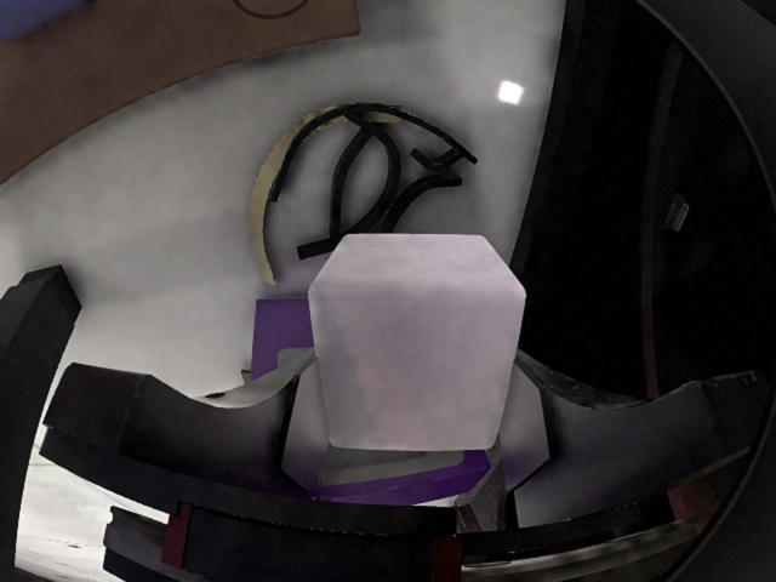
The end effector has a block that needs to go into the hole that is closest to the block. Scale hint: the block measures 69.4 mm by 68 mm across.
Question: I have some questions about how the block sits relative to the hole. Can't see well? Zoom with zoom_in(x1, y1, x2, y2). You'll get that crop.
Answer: zoom_in(240, 152, 670, 582)
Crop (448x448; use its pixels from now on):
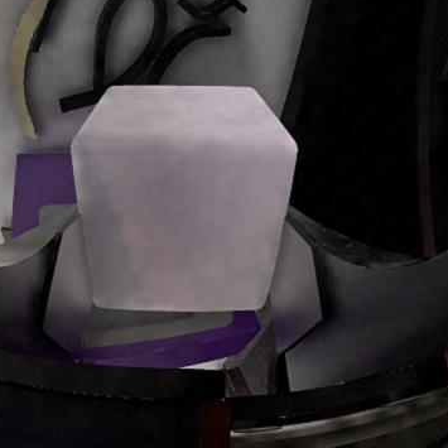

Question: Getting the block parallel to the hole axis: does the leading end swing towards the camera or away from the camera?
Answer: Away

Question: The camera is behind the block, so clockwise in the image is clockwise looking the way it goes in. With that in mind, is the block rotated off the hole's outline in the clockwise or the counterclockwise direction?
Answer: It's rotated off in the clockwise direction.

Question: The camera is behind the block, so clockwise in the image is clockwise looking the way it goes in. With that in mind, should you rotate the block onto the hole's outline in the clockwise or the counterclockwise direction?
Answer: Rotate it in the counterclockwise direction.

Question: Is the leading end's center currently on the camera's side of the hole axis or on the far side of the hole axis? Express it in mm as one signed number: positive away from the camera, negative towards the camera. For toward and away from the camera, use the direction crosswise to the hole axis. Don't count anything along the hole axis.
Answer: -2.3

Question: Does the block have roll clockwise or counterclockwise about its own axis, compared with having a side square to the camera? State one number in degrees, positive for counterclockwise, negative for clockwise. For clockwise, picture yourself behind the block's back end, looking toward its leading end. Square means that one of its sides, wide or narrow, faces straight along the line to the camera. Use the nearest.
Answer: 2

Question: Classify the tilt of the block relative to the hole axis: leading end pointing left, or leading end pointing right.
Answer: Right

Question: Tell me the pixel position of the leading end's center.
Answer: (179, 260)

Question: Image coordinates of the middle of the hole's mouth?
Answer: (127, 262)

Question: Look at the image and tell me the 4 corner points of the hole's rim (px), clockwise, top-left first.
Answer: (53, 215), (177, 206), (215, 312), (61, 333)

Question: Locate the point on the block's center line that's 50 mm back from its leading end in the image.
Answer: (182, 163)

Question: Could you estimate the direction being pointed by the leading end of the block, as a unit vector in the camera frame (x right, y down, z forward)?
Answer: [0.01, 0.92, 0.39]

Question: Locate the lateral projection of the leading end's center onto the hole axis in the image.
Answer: (130, 245)

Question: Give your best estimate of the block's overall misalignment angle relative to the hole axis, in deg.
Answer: 16°
